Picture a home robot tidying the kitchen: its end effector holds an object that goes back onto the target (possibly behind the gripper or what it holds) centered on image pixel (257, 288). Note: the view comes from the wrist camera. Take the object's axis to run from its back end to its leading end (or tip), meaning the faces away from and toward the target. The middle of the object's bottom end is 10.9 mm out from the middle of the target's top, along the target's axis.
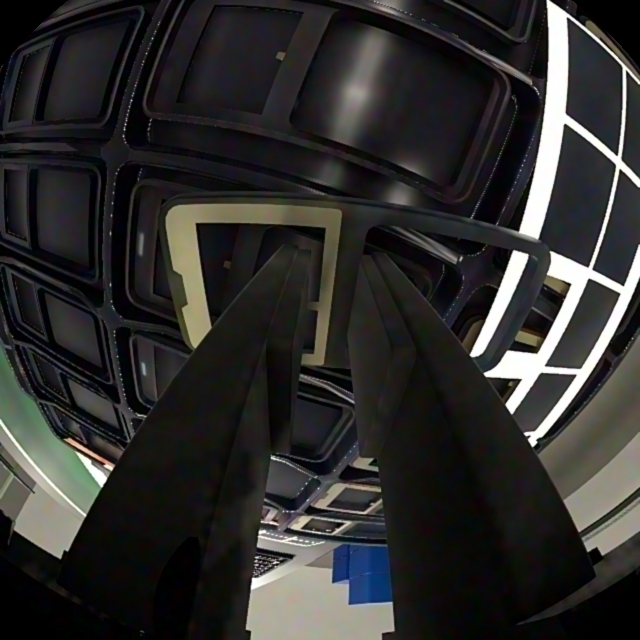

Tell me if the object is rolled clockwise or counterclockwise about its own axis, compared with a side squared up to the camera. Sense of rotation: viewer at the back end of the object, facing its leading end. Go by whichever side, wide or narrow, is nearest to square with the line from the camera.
Clockwise
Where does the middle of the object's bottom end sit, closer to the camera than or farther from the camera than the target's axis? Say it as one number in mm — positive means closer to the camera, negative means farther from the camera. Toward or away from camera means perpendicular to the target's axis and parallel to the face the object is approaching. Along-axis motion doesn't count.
+12.6
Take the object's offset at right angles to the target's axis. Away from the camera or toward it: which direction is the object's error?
Toward the camera.
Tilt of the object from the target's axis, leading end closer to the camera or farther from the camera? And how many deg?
6 deg closer
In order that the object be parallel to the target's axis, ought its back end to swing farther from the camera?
No
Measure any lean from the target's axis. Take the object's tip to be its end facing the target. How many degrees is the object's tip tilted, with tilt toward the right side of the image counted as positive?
-4°
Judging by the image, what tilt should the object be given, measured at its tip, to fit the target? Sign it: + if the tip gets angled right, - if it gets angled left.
4°
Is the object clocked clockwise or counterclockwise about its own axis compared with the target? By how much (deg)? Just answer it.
15 deg counterclockwise
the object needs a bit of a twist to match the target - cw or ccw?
cw
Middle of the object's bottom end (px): (363, 291)
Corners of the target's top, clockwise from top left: (132, 175), (443, 277), (375, 389), (124, 302)
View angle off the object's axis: 32 deg
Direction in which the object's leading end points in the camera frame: [0.03, -0.61, 0.79]
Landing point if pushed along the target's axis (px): (360, 276)
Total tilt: 7 deg
